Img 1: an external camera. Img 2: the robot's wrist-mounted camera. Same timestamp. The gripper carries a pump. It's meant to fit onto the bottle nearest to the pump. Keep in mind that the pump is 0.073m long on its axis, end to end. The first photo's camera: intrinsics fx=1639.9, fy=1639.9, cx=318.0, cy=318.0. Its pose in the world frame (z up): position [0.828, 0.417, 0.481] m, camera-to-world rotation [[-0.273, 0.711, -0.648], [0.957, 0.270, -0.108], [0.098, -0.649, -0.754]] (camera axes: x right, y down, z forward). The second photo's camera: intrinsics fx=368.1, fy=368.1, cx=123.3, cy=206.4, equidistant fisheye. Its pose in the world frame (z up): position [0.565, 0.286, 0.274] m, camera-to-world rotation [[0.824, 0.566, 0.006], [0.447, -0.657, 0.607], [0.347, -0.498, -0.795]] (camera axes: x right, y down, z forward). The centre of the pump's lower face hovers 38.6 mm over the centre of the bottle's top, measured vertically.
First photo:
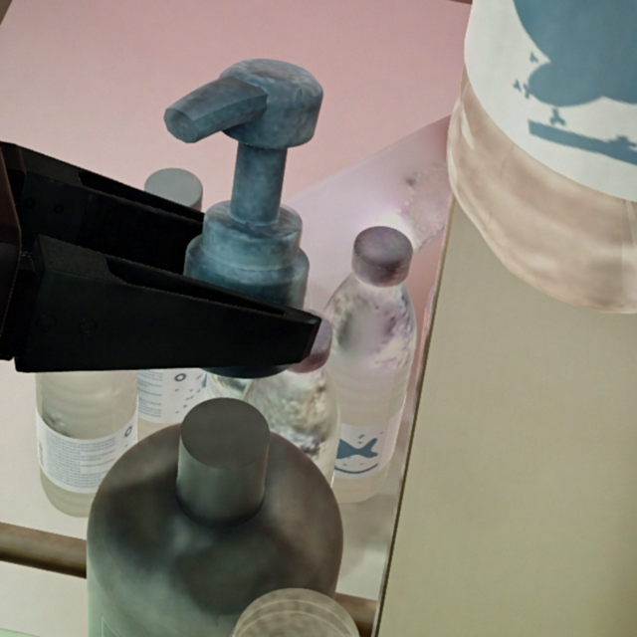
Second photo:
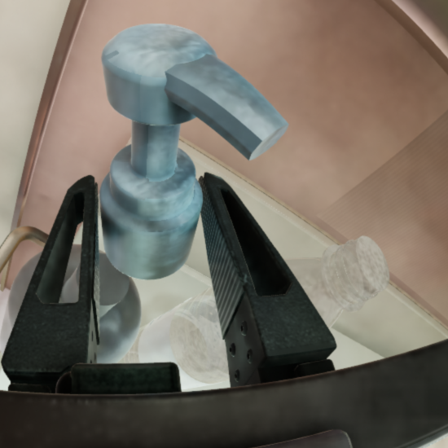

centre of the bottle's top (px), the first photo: [225, 432]
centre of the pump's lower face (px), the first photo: [236, 350]
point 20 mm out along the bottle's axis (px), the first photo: [229, 385]
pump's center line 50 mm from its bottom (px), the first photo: [261, 161]
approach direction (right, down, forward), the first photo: [-0.10, 0.65, 0.75]
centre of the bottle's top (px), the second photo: [103, 278]
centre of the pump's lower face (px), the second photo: [147, 242]
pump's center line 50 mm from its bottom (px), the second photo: [156, 123]
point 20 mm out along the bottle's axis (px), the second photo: [119, 261]
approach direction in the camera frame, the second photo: [-0.35, 0.50, 0.79]
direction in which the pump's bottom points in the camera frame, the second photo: [0.01, 0.63, 0.77]
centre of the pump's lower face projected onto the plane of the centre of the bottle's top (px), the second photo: [111, 280]
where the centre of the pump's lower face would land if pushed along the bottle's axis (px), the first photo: [227, 443]

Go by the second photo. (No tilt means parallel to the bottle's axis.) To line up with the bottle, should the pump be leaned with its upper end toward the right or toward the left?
Its upper end should be leaned toward the right.

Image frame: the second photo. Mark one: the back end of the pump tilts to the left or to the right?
left

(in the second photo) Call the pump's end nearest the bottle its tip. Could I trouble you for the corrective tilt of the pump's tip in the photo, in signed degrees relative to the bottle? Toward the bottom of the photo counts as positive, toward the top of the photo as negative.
-7°

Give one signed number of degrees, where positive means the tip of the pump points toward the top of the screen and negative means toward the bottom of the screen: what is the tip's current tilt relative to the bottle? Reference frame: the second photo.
-7
